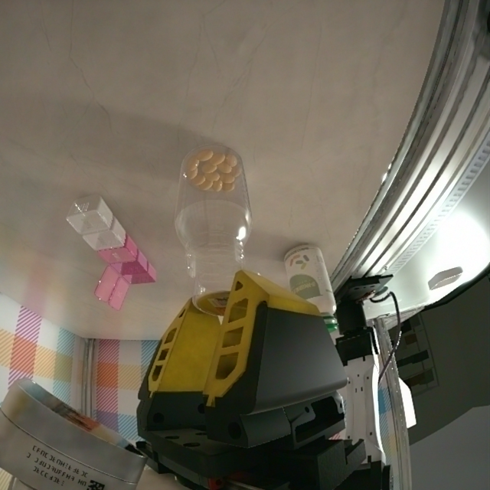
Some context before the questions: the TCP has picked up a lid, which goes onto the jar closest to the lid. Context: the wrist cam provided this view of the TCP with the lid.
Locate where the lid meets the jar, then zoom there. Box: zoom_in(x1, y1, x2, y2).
zoom_in(160, 200, 320, 360)
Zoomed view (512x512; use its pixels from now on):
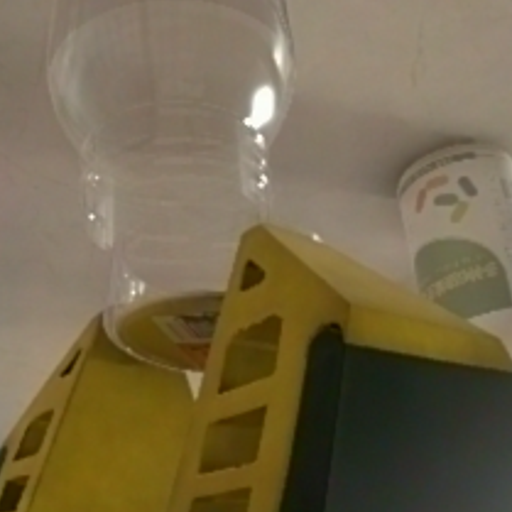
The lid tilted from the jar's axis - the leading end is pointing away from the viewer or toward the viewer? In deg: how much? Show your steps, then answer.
Leading end at [222, 261]
10 mm back along its center line: [218, 312]
If it were straight, that would be at [226, 313]
The difference has a component of 0.8 px toward the viewer
At about 2.15 px/mm, that's 0.8 / 2.15 = 0.4 mm
Its tail end leans asin(0.4 / 10) = 2° that way, so its leading end points away from the viewer
So: 2° away
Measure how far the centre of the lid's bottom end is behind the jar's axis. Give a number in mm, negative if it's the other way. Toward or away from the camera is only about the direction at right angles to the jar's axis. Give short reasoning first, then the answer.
Leading end at [222, 261], jar at [176, 225]
Gap along the axis ≈ 6.1 mm
Pushed straight on, it lands at [220, 231]
Its miss has a component of 8.4 px away from the viewer
Scale that way ≈ 2.63 px/mm
Offset = 8.4 / 2.63 = 3.2 mm
So: 3.2
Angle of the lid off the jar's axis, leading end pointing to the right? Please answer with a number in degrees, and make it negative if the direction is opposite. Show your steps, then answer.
Leading end at [222, 261]
10 mm back along its center line: [218, 312]
If it were straight, that would be at [226, 313]
The difference has a component of 7.5 px to the left
At about 5.85 px/mm, that's 7.5 / 5.85 = 1.3 mm
Its tail end leans asin(1.3 / 10) = 7° that way, so its leading end points to the right
So: 7
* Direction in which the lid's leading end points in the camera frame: [0.03, -0.80, 0.59]
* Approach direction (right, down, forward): [-0.10, -0.83, 0.55]
